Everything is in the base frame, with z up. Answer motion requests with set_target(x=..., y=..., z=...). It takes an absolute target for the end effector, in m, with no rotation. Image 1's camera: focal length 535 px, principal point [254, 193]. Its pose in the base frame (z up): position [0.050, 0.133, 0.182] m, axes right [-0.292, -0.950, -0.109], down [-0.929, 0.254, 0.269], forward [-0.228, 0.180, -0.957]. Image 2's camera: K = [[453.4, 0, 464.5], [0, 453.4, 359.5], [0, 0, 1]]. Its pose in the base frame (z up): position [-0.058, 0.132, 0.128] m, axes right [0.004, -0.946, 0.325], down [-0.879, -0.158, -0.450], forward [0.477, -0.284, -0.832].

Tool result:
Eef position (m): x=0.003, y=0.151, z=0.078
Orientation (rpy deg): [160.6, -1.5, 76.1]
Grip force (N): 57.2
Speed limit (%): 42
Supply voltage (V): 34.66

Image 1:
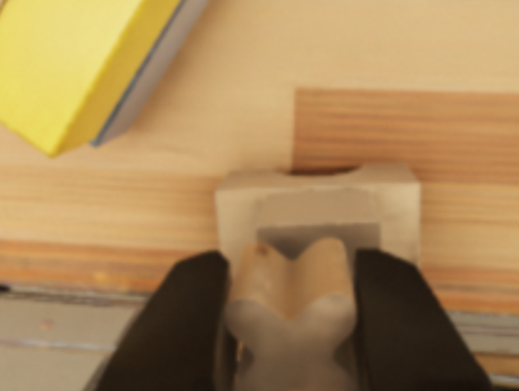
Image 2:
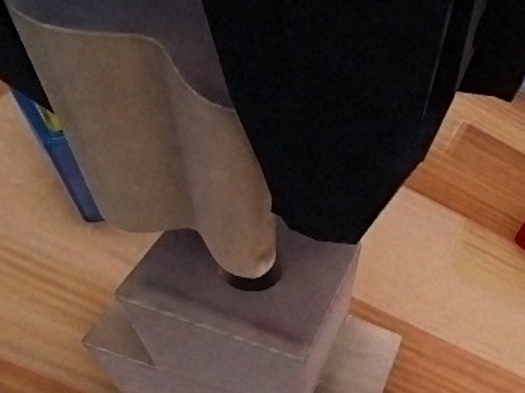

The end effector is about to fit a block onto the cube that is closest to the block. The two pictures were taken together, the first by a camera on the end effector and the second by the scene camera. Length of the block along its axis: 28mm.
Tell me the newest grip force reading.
57.2 N
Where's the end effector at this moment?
x=0.003, y=0.151, z=0.078
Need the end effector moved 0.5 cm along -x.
set_target(x=-0.002, y=0.151, z=0.078)
